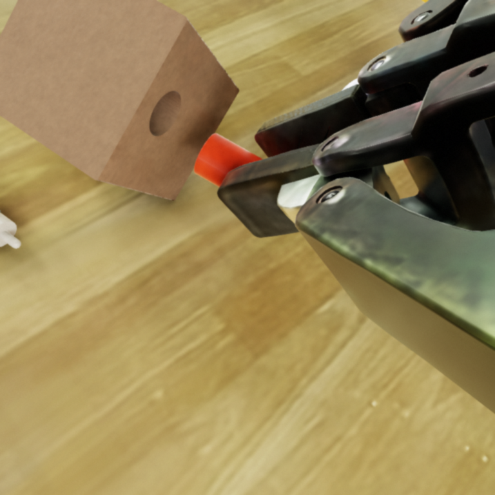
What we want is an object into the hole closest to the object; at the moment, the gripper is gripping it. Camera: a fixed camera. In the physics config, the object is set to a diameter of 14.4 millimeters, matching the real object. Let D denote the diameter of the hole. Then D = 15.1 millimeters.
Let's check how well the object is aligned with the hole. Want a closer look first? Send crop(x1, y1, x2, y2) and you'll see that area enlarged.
crop(110, 70, 240, 200)
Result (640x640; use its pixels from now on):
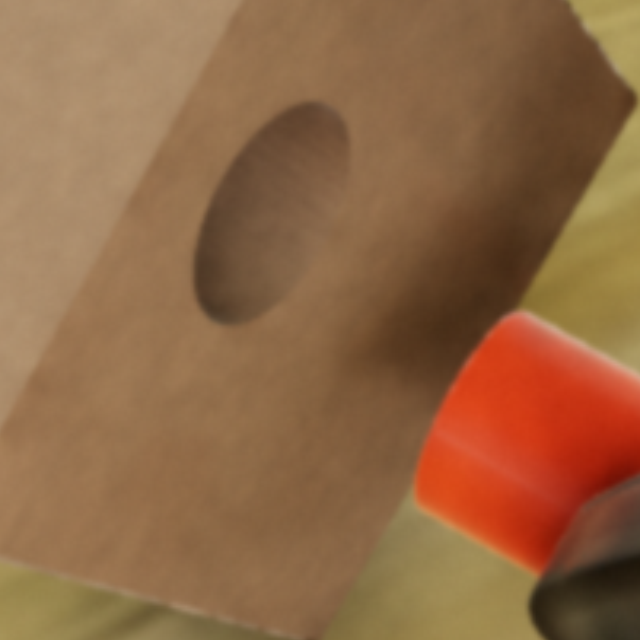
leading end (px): x=470, y=410
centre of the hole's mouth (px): x=274, y=216
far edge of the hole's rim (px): x=322, y=247
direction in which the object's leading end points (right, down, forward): [-0.86, -0.50, 0.06]
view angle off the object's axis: 76°
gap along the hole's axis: 15 mm
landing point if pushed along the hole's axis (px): x=294, y=300
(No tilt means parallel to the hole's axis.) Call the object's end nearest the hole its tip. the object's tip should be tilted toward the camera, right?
no
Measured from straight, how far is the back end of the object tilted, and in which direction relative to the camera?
8°, away from the camera
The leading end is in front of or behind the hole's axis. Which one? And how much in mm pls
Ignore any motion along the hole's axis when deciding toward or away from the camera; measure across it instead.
8 mm behind
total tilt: 8°
